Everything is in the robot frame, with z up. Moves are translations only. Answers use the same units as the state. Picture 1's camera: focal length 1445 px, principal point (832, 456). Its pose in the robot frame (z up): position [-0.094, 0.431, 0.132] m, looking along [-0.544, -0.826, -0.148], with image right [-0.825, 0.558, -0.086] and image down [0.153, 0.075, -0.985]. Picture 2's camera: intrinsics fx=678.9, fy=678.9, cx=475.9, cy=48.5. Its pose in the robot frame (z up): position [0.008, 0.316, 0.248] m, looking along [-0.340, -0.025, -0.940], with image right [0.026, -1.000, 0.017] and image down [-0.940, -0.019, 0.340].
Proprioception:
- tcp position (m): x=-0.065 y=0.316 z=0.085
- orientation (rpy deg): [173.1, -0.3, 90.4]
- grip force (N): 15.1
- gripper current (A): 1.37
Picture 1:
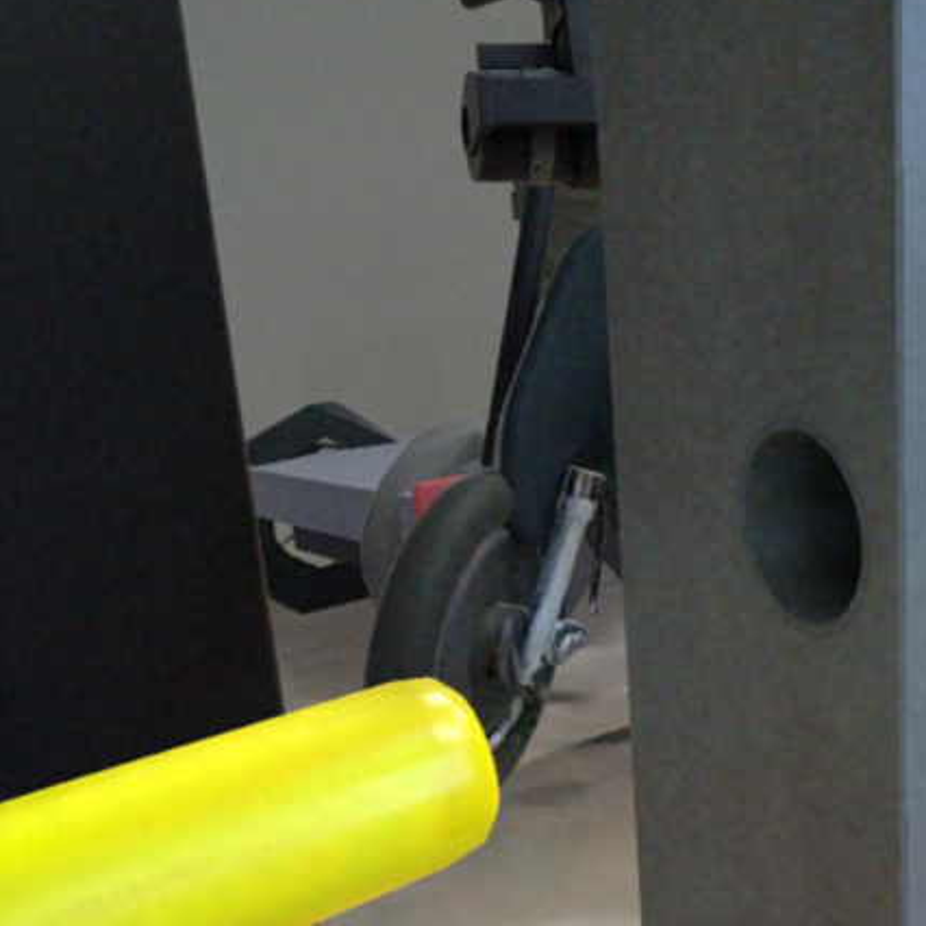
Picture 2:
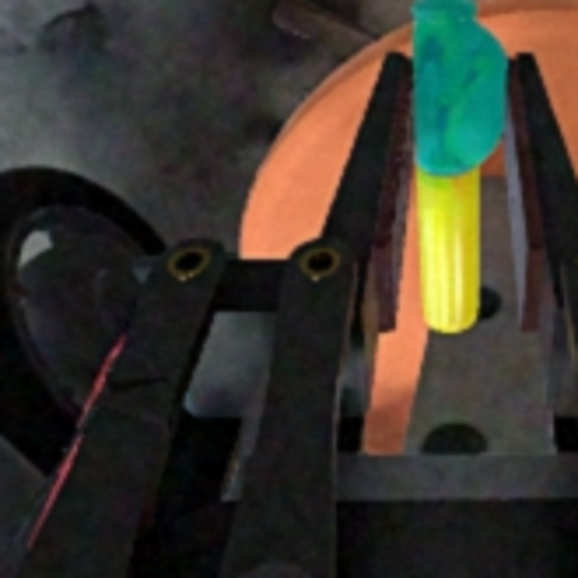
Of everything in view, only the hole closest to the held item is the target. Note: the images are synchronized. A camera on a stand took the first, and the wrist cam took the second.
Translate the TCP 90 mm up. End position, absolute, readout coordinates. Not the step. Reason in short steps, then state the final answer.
Now at x=-0.065 y=0.316 z=0.085
Move by x=0.000 y=0.000 z=0.090
x: -0.065 + 0.000 = -0.065
y: 0.316 + 0.000 = 0.316
z: 0.085 + 0.090 = 0.175
Answer: x=-0.065 y=0.316 z=0.175
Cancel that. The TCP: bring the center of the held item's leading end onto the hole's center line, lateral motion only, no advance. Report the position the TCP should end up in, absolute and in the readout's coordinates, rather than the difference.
x=-0.065 y=0.316 z=0.098
